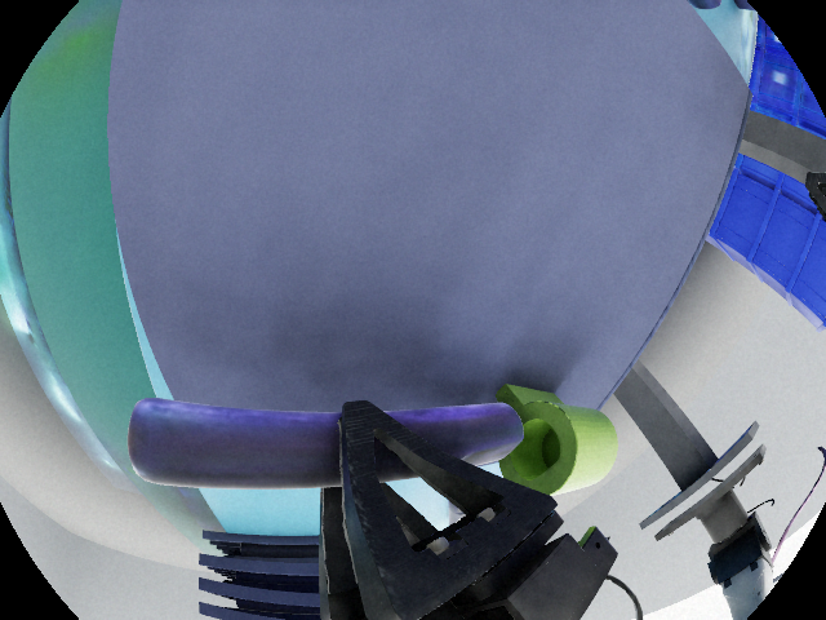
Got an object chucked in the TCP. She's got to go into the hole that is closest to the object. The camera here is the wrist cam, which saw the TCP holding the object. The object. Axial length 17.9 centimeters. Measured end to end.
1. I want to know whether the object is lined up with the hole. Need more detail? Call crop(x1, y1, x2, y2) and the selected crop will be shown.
crop(310, 150, 700, 540)
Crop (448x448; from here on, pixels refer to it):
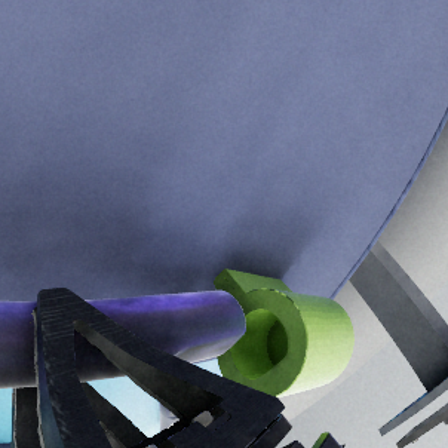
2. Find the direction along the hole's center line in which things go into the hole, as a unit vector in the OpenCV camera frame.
[0.84, 0.29, 0.46]
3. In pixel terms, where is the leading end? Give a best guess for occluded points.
(221, 323)
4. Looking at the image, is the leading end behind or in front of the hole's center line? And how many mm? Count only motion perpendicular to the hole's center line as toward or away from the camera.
20.0 mm behind
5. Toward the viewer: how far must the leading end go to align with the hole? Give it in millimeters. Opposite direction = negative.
20.0
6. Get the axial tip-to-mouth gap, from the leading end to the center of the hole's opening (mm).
5.2
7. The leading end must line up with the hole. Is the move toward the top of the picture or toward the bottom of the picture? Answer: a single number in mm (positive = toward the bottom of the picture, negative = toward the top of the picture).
10.7
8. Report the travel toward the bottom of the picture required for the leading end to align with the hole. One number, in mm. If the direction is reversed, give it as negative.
10.7
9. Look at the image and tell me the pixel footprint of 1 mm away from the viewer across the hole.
1.7
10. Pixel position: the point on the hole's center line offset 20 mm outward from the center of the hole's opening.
(230, 345)
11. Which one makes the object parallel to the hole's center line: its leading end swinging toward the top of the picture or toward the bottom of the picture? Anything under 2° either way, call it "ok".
down
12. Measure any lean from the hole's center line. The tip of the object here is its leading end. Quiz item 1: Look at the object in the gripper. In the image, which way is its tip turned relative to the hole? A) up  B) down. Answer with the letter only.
A
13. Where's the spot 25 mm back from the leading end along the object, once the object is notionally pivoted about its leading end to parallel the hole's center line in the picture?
(185, 320)
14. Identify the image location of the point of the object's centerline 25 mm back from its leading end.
(184, 329)
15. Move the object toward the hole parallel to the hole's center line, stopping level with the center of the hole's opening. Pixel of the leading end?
(227, 323)
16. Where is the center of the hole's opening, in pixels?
(257, 344)
